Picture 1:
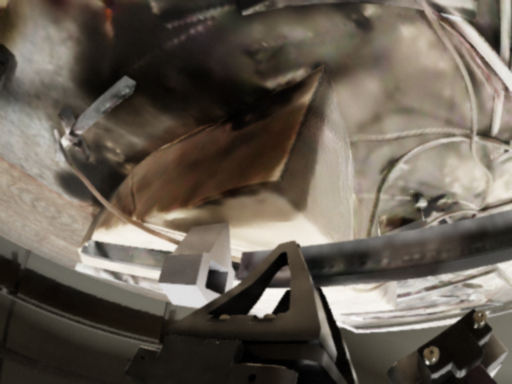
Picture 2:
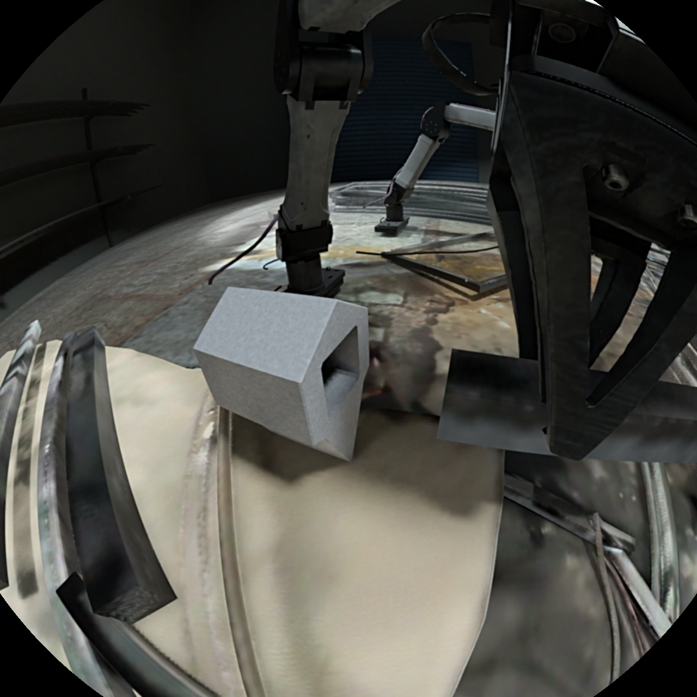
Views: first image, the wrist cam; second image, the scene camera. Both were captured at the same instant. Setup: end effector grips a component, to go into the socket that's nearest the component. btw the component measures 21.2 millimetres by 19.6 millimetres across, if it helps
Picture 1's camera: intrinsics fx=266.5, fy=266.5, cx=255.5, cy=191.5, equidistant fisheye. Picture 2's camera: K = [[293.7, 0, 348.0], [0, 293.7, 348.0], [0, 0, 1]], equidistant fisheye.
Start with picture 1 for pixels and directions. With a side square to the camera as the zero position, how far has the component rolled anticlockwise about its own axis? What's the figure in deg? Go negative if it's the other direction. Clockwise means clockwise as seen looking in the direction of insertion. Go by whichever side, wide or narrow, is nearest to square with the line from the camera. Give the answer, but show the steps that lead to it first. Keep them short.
Across its leading end, its midline runs from (246, 284) to (251, 257)
Square to the camera, that would run from (249, 284) to (248, 256)
So it's rolled about 21° clockwise
Final answer: -21
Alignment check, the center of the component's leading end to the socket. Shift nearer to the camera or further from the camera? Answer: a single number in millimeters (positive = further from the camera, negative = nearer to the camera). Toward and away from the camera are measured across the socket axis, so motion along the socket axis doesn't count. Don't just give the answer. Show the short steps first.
Picture 1: leading end at (248, 270), socket at (217, 278)
Picture 2: leading end at (444, 392), socket at (343, 371)
Let g be the gap along the axis, d the offset away from picture 1's camera, and s the offset downward in picture 1
s ≈ -5.5 mm
In picture 1 it looks 21.0 mm out along the axis: 0.78 g + 0.63 d + 0.01 s = 21.0
In picture 2 it looks 30.8 mm out along the axis: 0.92 g - 0.19 d - 0.33 s = 30.8
Solving: g = 30.6 mm, d = -4.4 mm
Final answer: 4.4
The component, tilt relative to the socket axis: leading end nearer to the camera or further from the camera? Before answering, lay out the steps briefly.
If it were straight, the component would be seen about 58° from end-on
It's seen about 54° from end-on
Its rear end leans 58 - 54 = 4° nearer to the camera, so its leading end points further from the camera
Final answer: Further
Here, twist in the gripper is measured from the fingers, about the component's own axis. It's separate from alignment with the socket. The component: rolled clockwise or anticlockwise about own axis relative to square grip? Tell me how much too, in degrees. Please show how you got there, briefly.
Across its leading end, its midline runs from (246, 284) to (251, 257)
Square in the fingers, that would run from (243, 281) to (254, 259)
So it's rolled about 21° anticlockwise
Final answer: Anticlockwise, 21°
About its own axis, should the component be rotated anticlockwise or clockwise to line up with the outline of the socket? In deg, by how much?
Anticlockwise, 1°
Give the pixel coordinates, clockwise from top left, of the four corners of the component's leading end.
(242, 251), (259, 262), (255, 288), (236, 279)
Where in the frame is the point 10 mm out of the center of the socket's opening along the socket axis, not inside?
(228, 278)
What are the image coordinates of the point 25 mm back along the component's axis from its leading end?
(281, 269)
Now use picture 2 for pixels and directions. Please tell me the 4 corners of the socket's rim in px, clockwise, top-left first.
(357, 323), (359, 376), (328, 422), (320, 365)
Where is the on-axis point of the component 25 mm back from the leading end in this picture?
(524, 404)
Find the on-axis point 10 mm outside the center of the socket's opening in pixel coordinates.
(374, 379)
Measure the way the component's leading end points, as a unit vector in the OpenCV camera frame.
[-0.93, -0.14, 0.35]
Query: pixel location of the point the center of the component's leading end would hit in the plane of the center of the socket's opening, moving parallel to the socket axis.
(352, 370)
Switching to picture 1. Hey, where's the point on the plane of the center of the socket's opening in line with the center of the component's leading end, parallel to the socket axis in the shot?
(213, 271)
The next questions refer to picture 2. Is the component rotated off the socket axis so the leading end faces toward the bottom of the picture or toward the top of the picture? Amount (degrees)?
Down, 4°
